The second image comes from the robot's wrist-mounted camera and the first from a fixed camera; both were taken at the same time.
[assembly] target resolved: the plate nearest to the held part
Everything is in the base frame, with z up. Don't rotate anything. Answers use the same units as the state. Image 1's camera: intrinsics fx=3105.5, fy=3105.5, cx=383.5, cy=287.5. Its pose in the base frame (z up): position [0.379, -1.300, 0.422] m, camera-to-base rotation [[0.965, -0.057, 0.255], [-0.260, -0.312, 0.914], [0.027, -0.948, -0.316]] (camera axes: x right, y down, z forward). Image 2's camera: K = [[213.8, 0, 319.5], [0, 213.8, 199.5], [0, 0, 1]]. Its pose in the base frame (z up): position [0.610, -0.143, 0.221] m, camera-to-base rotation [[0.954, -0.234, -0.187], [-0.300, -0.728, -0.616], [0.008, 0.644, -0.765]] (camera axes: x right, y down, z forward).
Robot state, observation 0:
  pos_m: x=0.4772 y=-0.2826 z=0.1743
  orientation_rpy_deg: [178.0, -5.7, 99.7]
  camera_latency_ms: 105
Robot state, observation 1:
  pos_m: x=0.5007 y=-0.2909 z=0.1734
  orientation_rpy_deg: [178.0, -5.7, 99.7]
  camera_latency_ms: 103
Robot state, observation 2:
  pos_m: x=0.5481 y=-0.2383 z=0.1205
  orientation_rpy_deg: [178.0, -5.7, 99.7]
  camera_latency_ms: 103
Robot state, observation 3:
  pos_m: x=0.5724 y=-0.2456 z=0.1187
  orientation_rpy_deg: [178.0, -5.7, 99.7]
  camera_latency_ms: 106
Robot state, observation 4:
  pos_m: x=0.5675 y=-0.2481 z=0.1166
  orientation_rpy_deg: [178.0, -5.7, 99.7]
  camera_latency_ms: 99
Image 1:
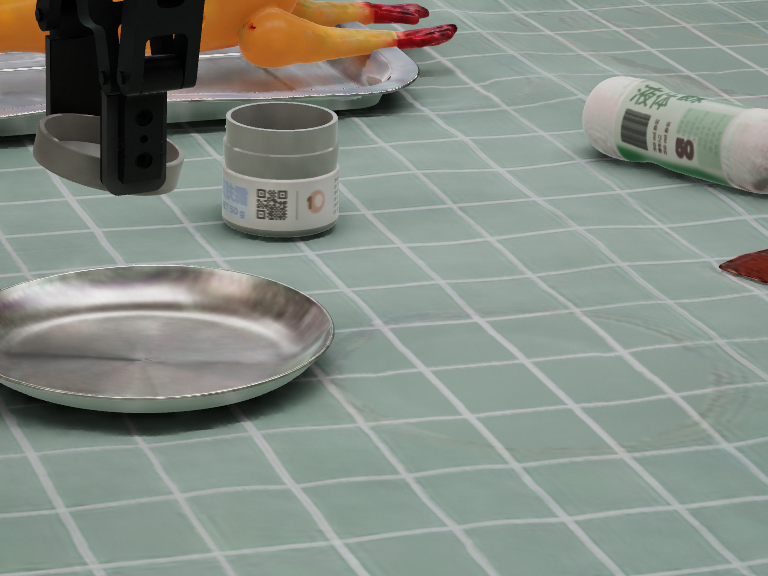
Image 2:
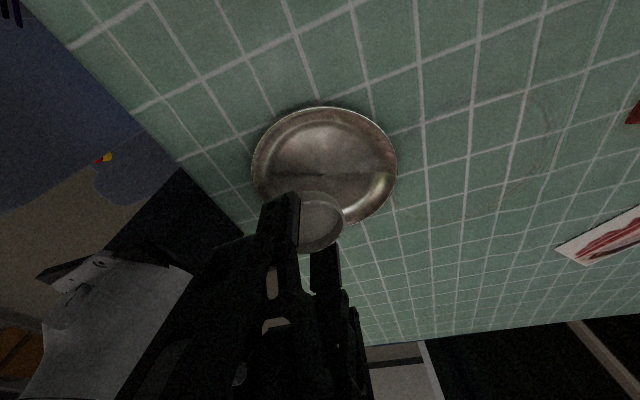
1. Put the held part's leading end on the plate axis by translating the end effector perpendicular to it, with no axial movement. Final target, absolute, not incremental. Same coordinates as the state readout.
x=0.5785 y=-0.2595 z=0.1166
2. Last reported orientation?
[178.0, -5.7, 99.7]
